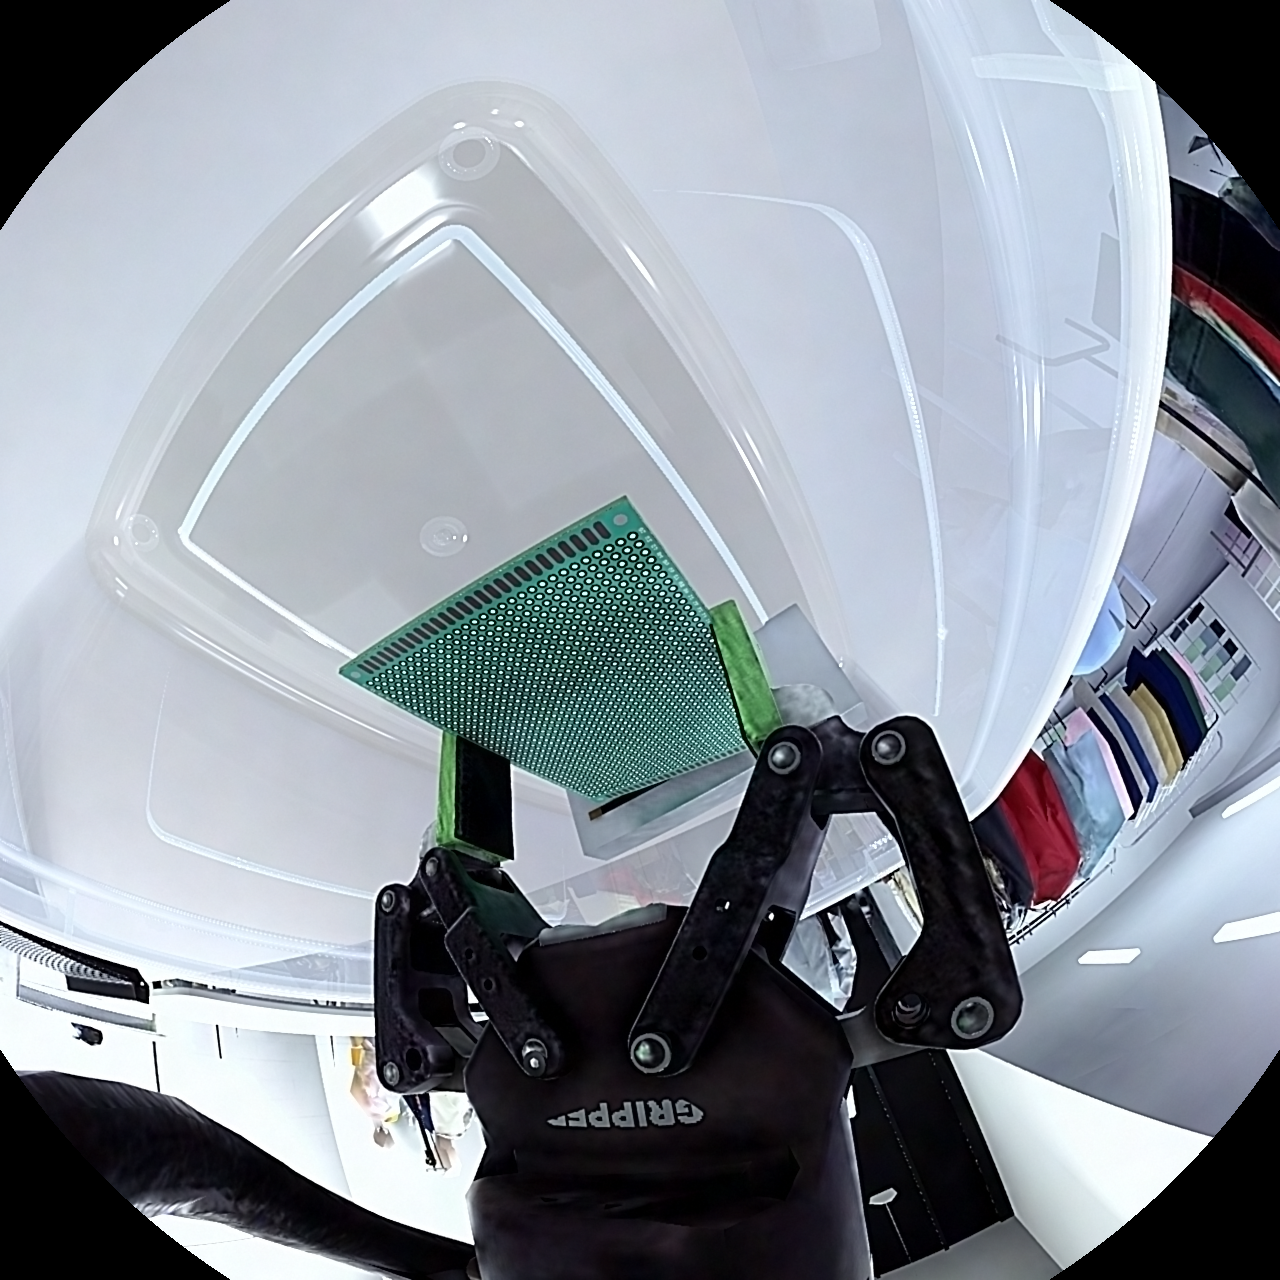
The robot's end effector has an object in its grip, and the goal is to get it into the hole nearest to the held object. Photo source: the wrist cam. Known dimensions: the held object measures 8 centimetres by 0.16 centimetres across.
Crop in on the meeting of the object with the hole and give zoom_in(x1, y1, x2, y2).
zoom_in(270, 420, 930, 1080)
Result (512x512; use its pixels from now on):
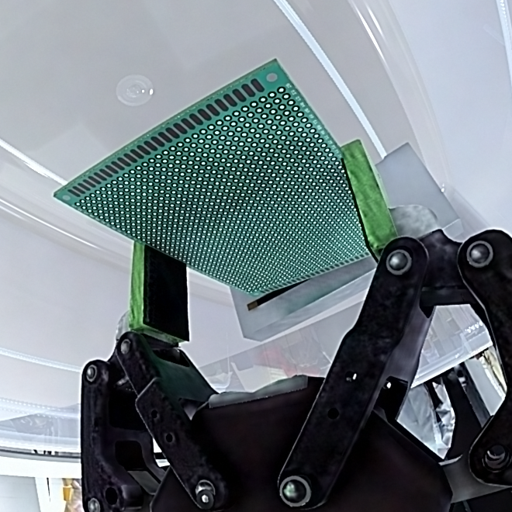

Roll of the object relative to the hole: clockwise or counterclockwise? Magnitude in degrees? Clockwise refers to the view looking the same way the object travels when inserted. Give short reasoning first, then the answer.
Across its leading end, its midline runs from [254, 295] to [402, 241]
Matched to the hole, that would run from [256, 306] to [397, 229]
So it's rolled about 9° clockwise
Answer: 9 deg clockwise

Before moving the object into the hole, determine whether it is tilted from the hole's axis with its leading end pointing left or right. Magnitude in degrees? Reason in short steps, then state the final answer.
Leading end at [324, 271]
50 mm back along its center line: [274, 235]
If it were straight, that would be at [272, 236]
The difference has a component of 1.6 px right
At about 2.33 px/mm, that's 1.6 / 2.33 = 0.7 mm
Its back end leans asin(0.7 / 50) = 1° that way, so its leading end points left
Answer: 1 deg left

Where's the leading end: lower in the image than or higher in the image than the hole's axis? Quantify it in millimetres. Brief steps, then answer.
Leading end at [324, 271], hole at [321, 268]
Gap along the axis ≈ 10.1 mm
Pushed straight in, it lands at [332, 276]
Its miss has a component of 9.9 px toward the bottom of the picture
Scale that way ≈ 1.87 px/mm
Offset = 9.9 / 1.87 = 5.3 mm
Answer: 5.3 mm lower

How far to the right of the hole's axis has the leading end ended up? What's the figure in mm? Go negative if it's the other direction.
5.7

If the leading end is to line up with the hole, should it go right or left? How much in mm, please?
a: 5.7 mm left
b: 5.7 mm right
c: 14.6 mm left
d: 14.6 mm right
a
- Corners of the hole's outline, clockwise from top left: [256, 300], [390, 225], [393, 230], [257, 305]
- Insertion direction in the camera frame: [0.47, 0.46, 0.75]
